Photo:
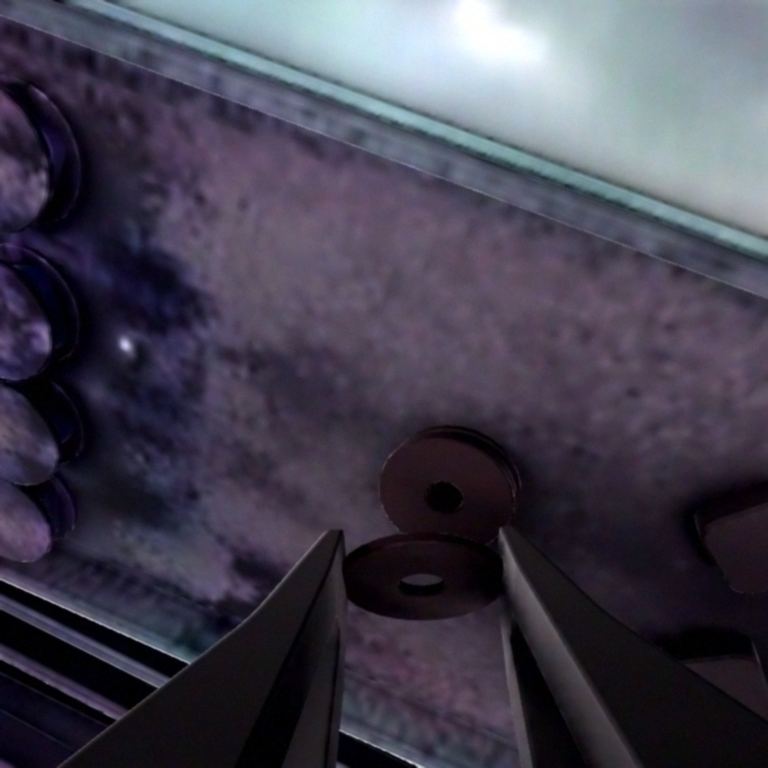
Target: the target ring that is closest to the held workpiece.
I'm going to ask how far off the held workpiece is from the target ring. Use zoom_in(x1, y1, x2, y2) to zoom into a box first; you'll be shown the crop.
zoom_in(290, 330, 710, 750)
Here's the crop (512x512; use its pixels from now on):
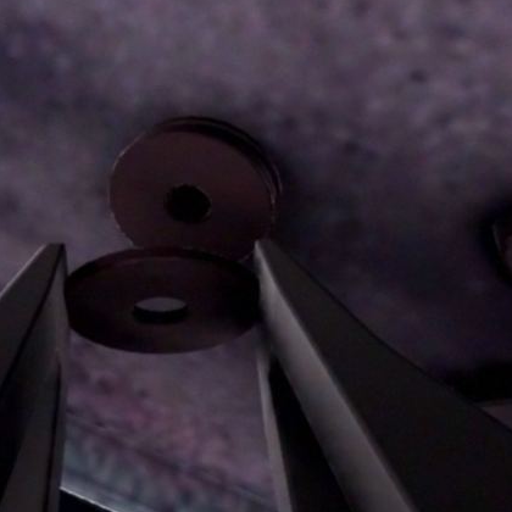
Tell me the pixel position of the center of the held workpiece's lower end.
[160, 297]
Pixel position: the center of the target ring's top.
[187, 205]
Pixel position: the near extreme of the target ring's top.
[206, 136]
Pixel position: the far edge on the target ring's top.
[170, 267]
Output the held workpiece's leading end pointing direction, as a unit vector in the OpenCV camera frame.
[0.01, -0.72, 0.69]
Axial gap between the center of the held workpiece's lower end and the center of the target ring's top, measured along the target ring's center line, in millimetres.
26.2 mm
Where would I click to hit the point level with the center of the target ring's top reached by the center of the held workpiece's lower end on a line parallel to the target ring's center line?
[189, 194]
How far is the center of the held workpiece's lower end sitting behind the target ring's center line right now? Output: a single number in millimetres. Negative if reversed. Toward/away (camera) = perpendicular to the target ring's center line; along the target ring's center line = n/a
-2.4
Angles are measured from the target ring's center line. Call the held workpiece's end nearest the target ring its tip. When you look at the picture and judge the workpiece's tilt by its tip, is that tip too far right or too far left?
The tip is too far left.
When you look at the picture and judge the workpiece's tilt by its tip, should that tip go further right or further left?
The tip should go further right.
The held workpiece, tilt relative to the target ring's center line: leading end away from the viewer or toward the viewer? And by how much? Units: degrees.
18° toward
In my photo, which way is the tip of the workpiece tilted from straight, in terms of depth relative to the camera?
Toward the camera
